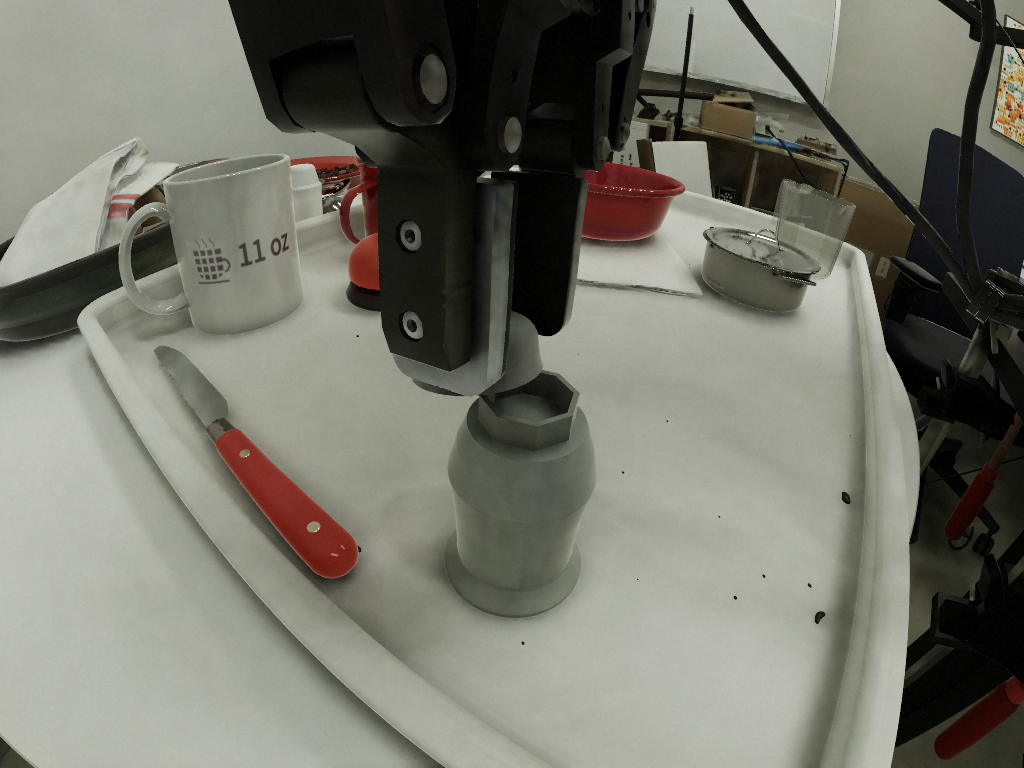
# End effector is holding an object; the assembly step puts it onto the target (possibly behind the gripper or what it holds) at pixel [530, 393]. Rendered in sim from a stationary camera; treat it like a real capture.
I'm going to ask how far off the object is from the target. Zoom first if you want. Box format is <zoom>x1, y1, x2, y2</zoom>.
<zoom>280, 170, 630, 520</zoom>
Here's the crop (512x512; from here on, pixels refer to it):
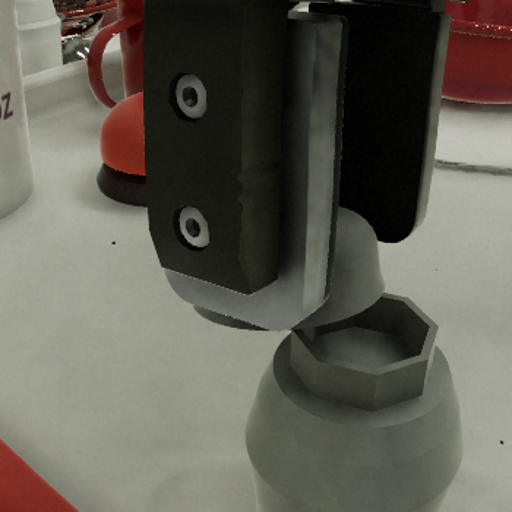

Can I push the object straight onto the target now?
Not yet. Swing the object's upper end 6.7° right and 9.9° toward the camera, pivoting on its lower end. Move the object 0.0126 m right and 0.0011 m away from the camera. Then slide it straight on.

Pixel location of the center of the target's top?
x=366, y=327

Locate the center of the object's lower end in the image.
x=287, y=287

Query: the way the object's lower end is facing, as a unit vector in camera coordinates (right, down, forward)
[0.05, 0.91, 0.42]

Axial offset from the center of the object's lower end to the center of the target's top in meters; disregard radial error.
0.0073 m

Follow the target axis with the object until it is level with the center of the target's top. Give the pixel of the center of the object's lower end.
x=287, y=326

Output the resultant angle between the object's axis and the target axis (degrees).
11.9°
